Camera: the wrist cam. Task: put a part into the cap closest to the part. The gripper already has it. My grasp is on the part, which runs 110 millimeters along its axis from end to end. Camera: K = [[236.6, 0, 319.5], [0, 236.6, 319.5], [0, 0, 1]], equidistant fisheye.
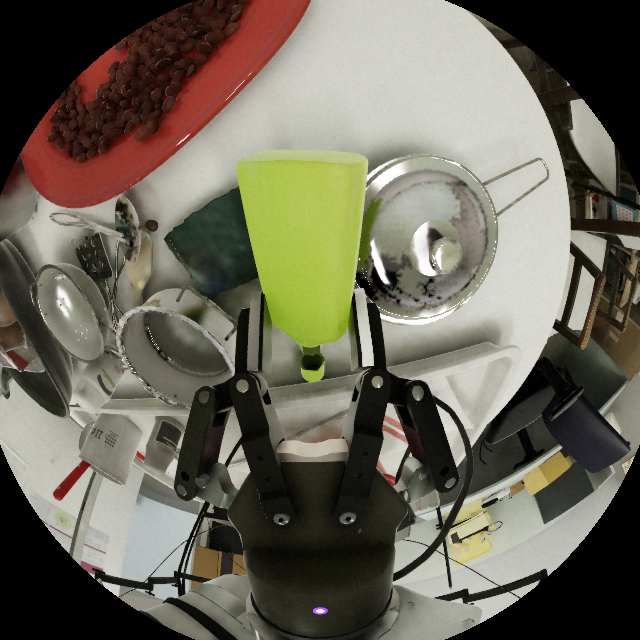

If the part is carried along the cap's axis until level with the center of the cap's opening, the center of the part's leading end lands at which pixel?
(313,371)
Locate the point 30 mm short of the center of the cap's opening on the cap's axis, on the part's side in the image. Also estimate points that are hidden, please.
(309,335)
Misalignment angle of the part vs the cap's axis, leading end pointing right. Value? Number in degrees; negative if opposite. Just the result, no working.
-1
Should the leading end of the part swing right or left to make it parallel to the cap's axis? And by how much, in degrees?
1 degree right
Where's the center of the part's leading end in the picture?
(310,346)
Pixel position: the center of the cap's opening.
(311,361)
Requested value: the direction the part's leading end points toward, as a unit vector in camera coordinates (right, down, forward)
[0.01, 0.62, 0.79]
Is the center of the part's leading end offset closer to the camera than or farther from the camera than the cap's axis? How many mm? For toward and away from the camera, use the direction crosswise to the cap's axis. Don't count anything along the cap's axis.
8.7 mm closer
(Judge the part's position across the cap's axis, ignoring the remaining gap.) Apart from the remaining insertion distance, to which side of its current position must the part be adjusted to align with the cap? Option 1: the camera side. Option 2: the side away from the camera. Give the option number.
2
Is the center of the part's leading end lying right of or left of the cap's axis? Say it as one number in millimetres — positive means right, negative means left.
0.4
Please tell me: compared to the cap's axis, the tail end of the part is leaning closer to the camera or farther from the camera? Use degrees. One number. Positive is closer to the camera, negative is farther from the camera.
6
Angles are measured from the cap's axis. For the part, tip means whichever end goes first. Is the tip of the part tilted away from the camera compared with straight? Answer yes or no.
yes
